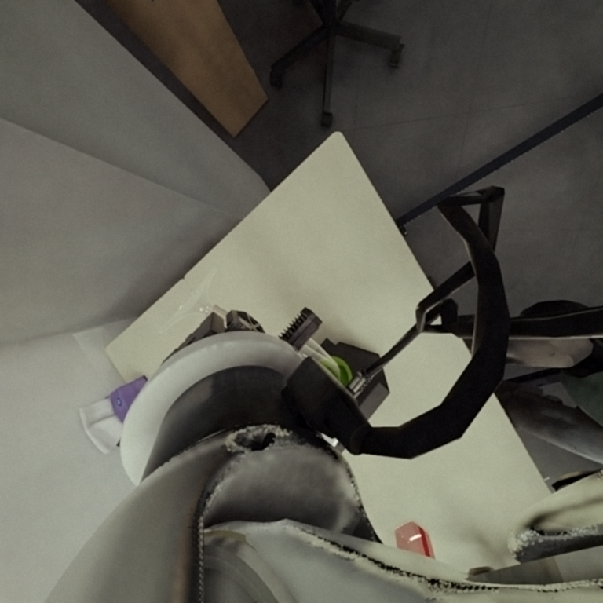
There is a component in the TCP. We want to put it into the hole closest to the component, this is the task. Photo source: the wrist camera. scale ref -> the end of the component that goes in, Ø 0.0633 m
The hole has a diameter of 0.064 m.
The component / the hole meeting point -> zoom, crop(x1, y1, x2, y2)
crop(120, 190, 410, 480)
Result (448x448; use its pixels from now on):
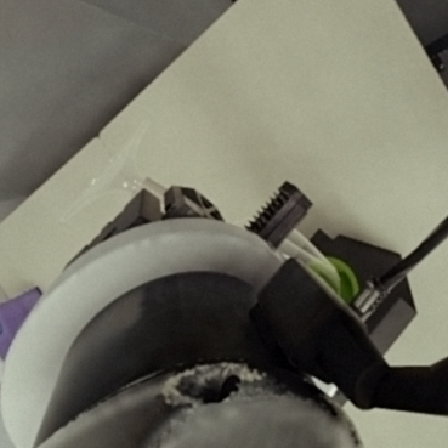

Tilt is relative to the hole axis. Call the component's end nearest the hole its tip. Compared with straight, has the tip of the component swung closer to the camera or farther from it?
closer

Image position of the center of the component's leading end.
(312, 294)

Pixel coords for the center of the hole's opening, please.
(318, 298)

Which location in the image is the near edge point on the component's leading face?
(335, 309)

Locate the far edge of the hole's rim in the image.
(293, 282)

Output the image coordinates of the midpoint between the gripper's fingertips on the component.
(167, 203)

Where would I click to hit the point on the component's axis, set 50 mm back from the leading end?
(268, 267)

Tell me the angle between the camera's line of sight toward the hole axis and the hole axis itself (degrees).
36°

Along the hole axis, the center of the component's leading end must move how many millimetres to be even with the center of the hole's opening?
9.1 mm

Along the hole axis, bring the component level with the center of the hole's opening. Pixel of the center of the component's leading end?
(317, 298)
